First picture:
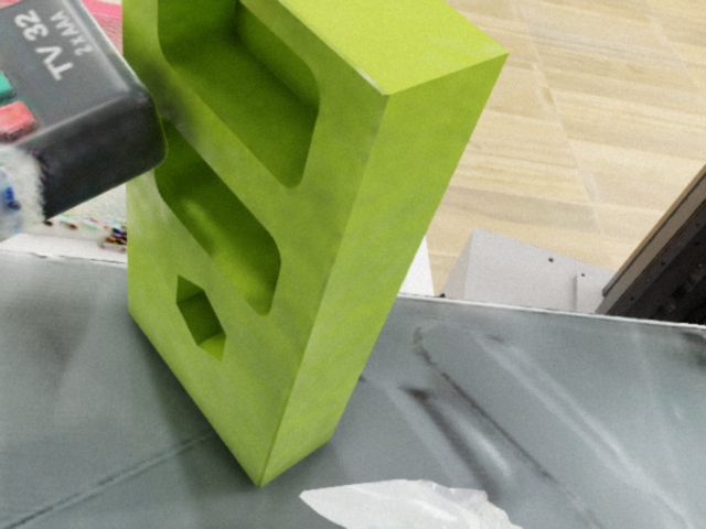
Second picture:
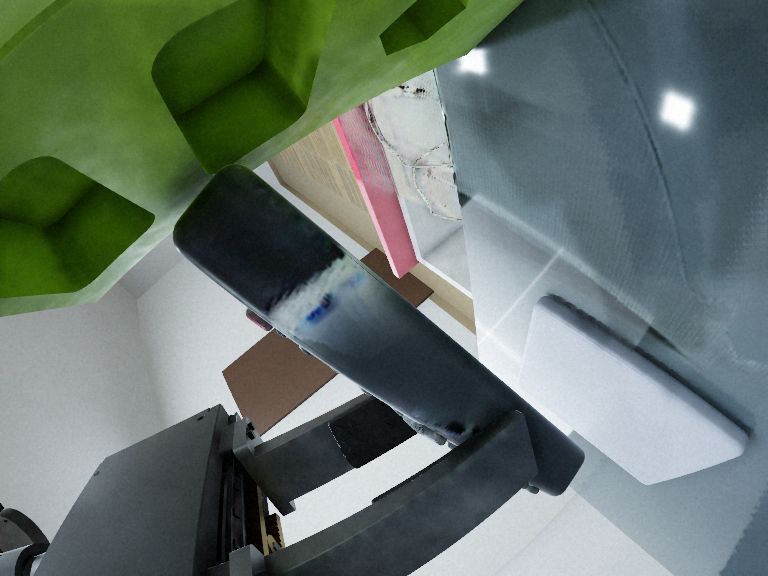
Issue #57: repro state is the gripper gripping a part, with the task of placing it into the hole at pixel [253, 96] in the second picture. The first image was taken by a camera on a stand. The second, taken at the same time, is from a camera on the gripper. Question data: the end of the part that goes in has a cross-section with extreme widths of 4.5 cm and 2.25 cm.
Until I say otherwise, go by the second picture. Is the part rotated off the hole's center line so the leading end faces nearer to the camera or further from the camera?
nearer
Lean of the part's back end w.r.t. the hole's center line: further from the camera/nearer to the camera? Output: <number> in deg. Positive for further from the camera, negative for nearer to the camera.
5.4
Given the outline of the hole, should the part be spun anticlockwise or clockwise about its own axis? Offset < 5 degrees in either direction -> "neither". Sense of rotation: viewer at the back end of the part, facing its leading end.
neither
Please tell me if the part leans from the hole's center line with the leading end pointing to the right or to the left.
left
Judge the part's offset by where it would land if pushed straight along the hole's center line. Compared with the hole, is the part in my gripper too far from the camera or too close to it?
It's too far from the camera.
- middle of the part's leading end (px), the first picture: [123, 70]
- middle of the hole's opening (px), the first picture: [211, 216]
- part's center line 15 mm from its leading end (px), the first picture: [60, 97]
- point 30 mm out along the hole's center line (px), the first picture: [87, 266]
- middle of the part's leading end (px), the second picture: [208, 209]
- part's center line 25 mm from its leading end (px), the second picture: [282, 269]
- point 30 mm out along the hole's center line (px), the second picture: [355, 233]
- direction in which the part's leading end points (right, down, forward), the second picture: [-0.73, -0.60, -0.33]
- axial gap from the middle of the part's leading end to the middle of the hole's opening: 3 mm
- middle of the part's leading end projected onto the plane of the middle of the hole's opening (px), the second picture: [201, 200]
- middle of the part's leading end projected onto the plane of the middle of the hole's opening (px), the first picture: [136, 67]
